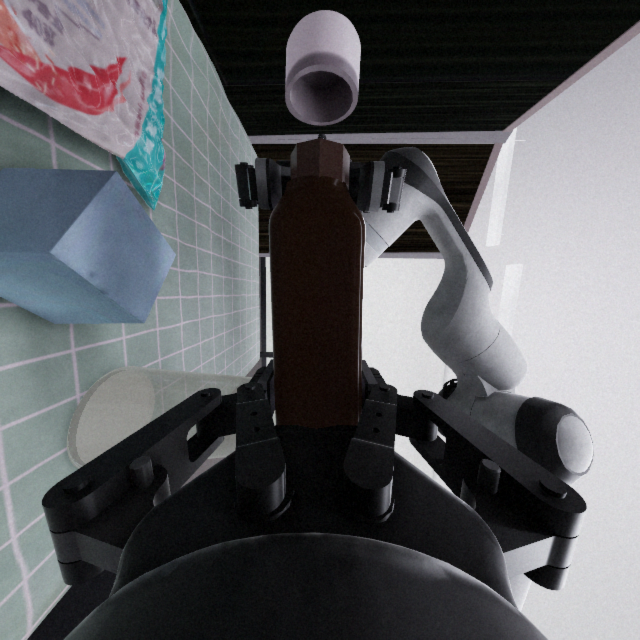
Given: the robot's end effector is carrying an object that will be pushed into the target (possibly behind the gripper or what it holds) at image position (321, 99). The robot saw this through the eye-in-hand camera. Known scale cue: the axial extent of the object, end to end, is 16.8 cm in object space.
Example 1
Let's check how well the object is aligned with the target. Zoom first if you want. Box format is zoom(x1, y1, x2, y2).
zoom(120, 10, 480, 370)
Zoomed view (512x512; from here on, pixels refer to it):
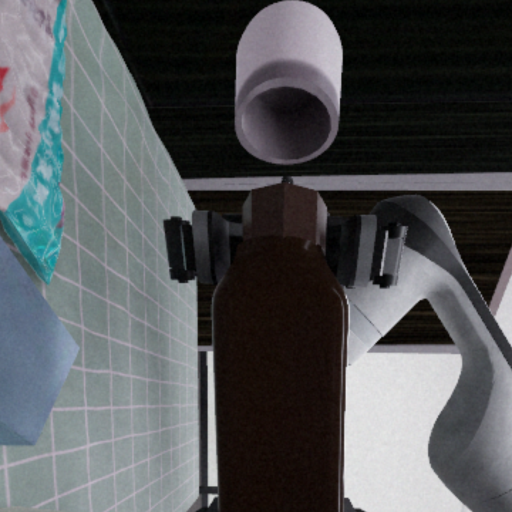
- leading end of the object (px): [284, 206]
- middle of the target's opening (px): [286, 127]
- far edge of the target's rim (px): [285, 159]
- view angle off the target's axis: 54.5°
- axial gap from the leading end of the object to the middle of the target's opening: 27.8 mm
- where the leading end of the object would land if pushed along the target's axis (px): [286, 119]
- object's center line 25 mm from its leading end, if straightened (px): [283, 279]
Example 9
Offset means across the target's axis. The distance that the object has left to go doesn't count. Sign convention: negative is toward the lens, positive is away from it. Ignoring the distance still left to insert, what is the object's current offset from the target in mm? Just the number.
-3.4
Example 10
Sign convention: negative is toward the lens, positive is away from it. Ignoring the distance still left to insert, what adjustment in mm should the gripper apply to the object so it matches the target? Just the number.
3.4
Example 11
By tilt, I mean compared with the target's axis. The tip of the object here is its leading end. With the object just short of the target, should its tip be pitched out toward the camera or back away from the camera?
Back away from the camera
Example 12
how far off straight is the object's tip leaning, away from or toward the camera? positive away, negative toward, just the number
-2.6°
